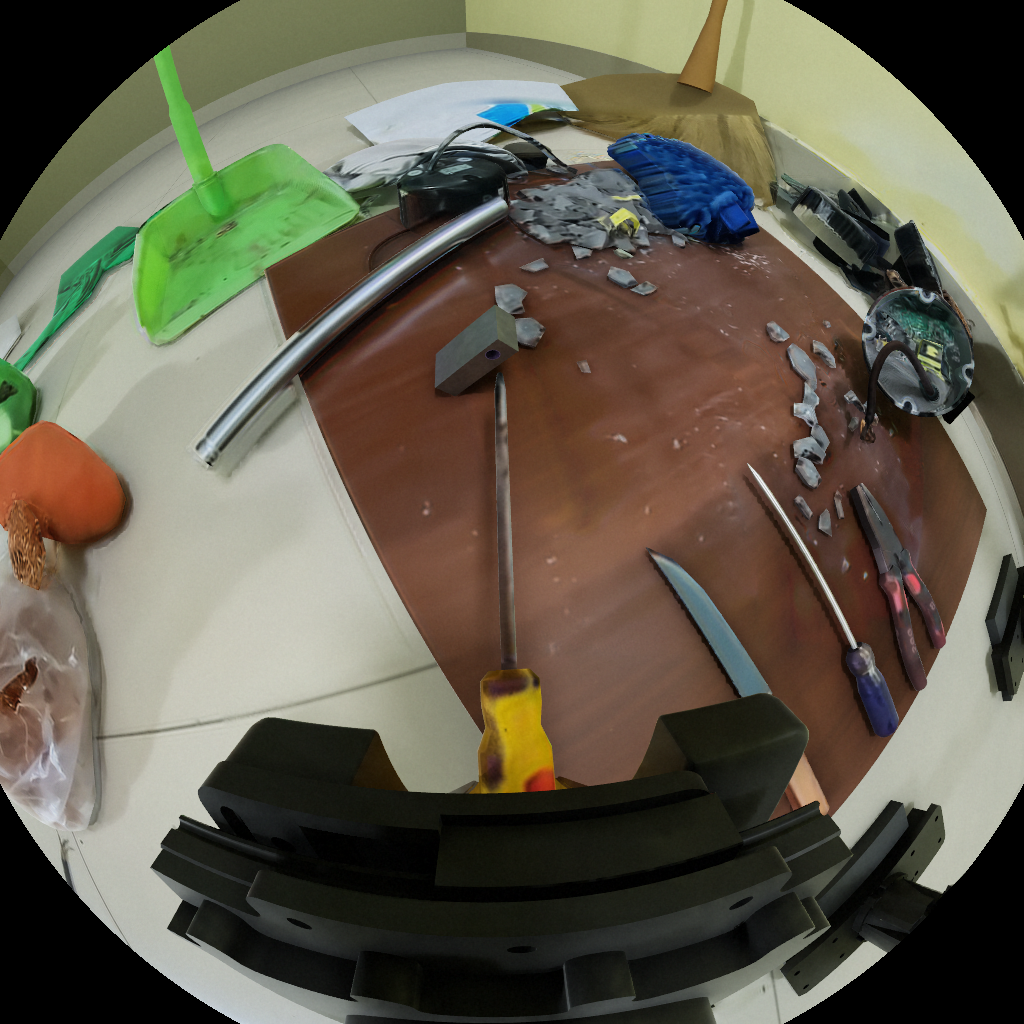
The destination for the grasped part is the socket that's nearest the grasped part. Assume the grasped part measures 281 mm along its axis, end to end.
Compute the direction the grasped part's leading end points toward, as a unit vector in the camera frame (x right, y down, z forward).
[-0.06, -0.91, 0.41]
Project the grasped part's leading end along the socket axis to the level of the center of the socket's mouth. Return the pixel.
(497, 350)
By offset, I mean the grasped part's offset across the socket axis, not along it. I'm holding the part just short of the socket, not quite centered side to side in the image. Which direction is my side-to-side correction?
Leftward.
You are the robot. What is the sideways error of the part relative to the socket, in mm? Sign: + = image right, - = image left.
+3 mm
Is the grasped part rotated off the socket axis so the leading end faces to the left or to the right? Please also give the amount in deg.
0.8° right
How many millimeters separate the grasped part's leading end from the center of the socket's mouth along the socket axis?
17 mm
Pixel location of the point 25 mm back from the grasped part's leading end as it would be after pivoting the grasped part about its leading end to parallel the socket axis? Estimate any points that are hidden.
(502, 411)
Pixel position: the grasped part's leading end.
(499, 374)
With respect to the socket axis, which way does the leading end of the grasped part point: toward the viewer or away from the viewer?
Away
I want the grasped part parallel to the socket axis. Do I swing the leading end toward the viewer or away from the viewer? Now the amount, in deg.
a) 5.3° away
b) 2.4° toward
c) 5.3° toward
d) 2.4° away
c
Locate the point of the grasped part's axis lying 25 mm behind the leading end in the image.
(501, 409)
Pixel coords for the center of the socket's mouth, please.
(492, 354)
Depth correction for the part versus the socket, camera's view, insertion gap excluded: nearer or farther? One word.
farther
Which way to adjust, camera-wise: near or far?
Far.
